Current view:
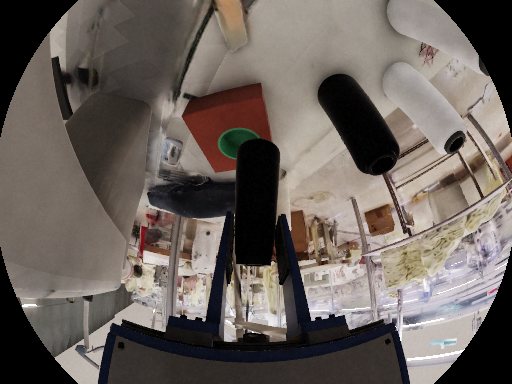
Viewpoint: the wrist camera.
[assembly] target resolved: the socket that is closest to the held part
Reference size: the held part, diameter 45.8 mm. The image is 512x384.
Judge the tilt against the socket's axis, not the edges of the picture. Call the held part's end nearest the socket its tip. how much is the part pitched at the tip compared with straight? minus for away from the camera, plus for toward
+5°
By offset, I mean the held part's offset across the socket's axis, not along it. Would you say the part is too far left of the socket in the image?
No
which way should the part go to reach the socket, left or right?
left
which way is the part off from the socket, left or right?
right
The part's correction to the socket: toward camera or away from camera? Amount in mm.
Away from camera, 10.4 mm.
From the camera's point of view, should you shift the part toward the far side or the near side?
The far side
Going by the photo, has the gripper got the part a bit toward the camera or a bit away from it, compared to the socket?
A bit toward the camera, 10.4 mm.
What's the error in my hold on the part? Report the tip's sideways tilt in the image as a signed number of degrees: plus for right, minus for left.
3°
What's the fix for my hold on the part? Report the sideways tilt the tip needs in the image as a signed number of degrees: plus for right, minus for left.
-3°
